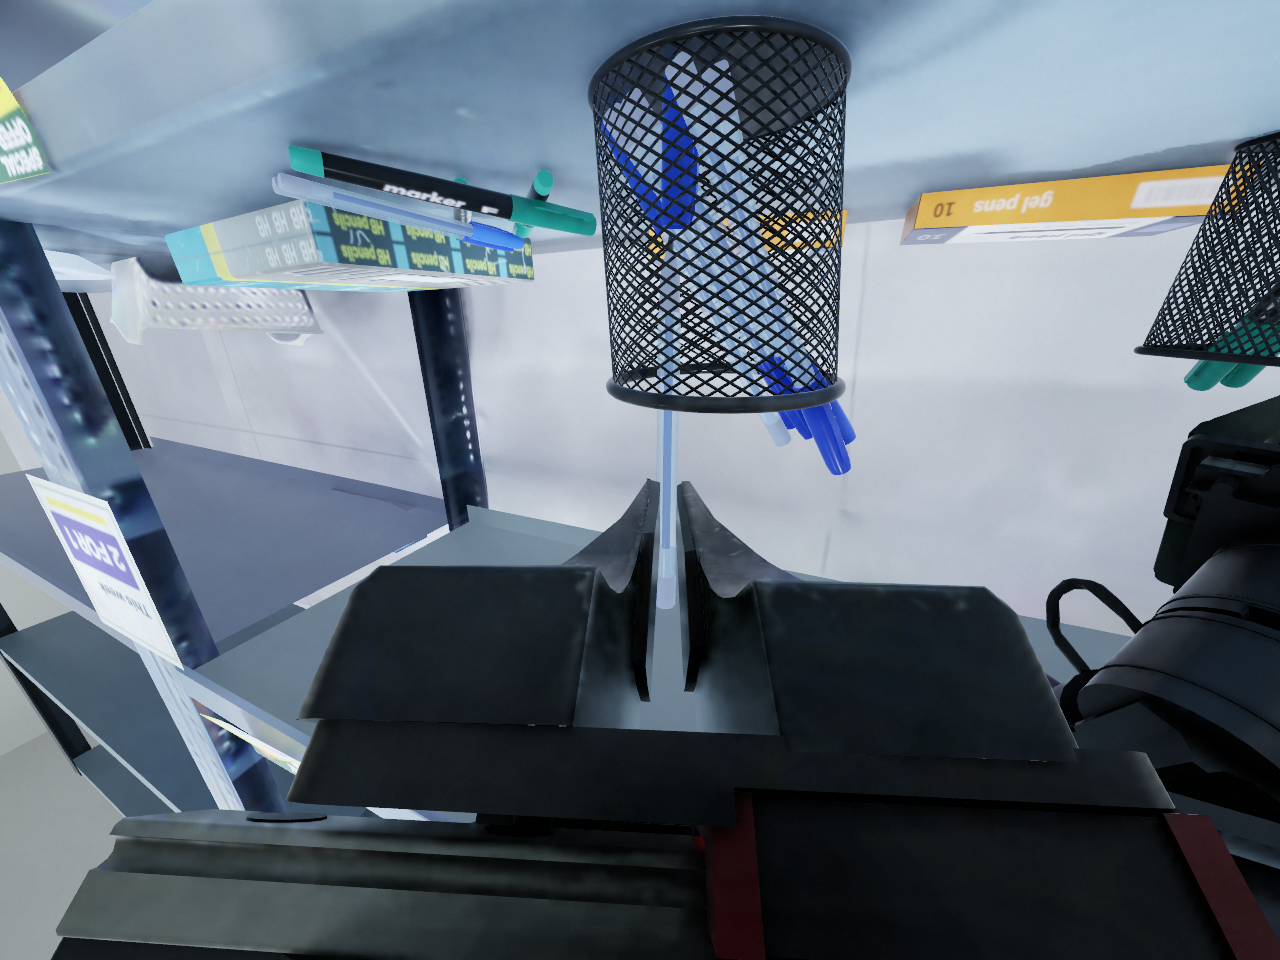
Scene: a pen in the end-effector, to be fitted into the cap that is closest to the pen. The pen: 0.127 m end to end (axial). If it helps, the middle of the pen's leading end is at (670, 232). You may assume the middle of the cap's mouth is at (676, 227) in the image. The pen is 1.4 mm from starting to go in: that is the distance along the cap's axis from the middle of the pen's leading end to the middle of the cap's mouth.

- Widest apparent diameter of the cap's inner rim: 24 px
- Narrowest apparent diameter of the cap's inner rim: 4 px
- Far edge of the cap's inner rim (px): (676, 229)
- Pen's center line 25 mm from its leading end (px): (669, 314)
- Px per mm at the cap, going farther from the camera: 0.5
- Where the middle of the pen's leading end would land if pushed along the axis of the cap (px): (670, 227)
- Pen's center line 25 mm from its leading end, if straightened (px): (670, 315)
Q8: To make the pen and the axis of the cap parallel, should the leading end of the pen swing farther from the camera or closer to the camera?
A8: Closer
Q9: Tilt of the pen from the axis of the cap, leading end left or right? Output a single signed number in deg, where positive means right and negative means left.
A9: 0.7
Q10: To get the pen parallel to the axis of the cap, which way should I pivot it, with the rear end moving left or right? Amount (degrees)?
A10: 0.7 deg right
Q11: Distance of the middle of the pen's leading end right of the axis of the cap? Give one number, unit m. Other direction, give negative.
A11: -0.0019
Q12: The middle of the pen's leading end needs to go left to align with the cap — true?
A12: No
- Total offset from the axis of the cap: 0.0019 m
